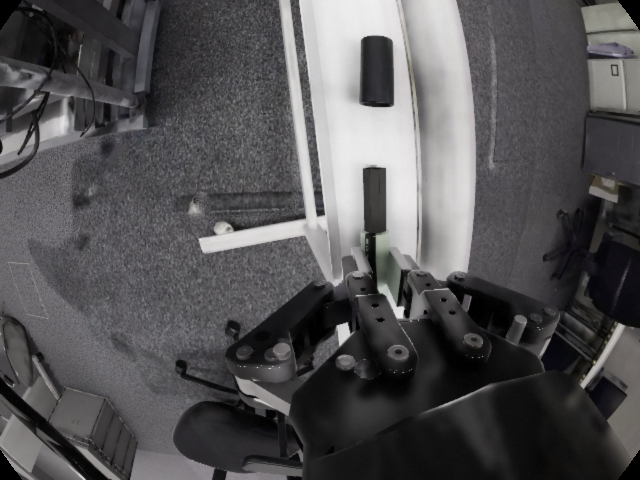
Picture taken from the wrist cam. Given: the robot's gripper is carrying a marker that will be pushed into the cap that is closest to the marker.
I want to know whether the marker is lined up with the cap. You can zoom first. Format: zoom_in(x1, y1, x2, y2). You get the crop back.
zoom_in(300, 50, 510, 260)
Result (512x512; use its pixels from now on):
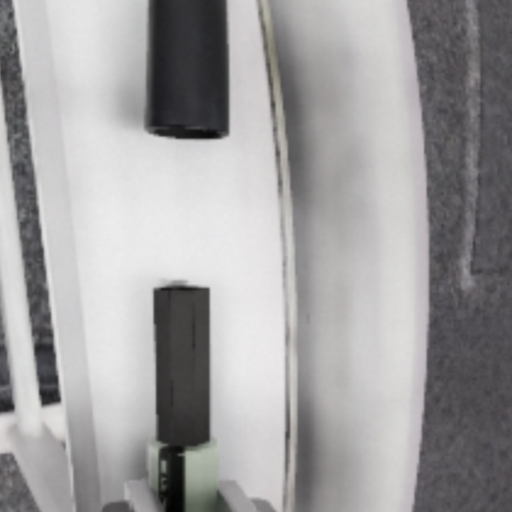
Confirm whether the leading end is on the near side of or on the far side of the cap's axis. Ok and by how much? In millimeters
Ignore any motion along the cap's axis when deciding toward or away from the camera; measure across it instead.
Can't tell exactly from this view: probably between 4.0 mm to the near side and 11.0 mm to the far side. A closer look or another angle would help.
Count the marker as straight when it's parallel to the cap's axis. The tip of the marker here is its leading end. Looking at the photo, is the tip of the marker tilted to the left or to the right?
To the left.
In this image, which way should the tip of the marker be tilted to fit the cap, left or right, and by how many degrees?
Right, 5 degrees
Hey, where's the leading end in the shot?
[181, 287]
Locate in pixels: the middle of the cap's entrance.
[186, 133]
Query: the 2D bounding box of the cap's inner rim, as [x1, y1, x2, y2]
[152, 127, 221, 139]
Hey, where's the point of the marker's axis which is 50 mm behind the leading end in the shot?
[183, 491]
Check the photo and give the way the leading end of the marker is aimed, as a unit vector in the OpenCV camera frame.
[-0.07, -0.94, -0.33]
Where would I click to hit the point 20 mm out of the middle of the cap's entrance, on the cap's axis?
[184, 220]
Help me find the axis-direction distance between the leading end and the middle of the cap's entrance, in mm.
35.5 mm
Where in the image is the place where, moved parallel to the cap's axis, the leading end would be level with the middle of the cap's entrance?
[186, 135]
